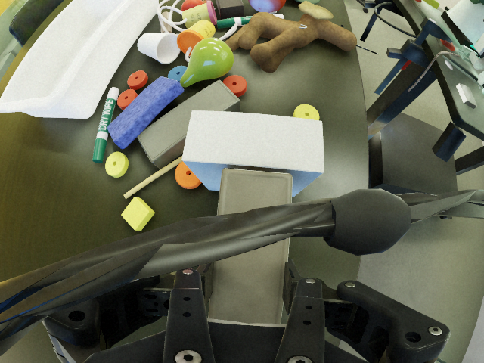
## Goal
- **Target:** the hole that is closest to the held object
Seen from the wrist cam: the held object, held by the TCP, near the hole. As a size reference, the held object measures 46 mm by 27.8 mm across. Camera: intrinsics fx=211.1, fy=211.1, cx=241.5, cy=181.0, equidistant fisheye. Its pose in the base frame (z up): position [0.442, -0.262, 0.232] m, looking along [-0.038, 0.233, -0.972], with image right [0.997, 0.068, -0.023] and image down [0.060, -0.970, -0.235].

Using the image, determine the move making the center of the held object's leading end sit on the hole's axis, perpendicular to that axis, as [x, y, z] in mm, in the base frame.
[0.3, 0.0, -15.0]
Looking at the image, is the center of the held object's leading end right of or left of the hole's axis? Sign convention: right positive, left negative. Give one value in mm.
0
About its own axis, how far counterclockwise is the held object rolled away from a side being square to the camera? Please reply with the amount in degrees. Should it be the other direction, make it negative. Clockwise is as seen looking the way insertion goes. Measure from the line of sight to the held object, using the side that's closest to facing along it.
-3
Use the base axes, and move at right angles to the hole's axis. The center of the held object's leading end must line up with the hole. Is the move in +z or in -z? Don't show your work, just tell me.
-z
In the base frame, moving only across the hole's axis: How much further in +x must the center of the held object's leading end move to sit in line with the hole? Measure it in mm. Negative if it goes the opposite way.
0
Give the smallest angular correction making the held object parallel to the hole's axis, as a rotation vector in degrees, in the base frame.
[0, 0, -1]
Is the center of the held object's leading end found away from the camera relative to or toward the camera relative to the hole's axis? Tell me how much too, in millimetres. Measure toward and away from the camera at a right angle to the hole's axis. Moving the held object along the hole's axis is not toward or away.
Unclear from this view: probably between 20 mm toward and 7 mm toward. I'd look again from closer, or from another side.
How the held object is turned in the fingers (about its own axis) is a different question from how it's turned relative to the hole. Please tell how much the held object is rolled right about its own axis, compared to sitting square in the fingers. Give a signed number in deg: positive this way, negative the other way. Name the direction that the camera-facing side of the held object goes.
2
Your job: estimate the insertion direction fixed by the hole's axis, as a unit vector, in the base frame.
[0.03, 1.00, 0.00]
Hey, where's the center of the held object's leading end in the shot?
(256, 176)
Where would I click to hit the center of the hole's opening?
(256, 175)
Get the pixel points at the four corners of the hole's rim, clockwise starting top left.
(223, 167), (290, 173), (283, 182), (227, 177)
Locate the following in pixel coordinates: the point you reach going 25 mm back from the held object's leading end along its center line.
(253, 211)
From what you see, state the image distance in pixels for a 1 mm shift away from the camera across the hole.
0.3
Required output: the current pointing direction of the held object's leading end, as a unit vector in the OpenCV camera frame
[0.09, -0.97, 0.24]
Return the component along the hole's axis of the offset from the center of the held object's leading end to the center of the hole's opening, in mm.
4
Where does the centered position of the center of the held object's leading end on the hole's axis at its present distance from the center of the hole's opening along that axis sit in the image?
(255, 181)
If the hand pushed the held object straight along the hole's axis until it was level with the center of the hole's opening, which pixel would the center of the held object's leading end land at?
(256, 170)
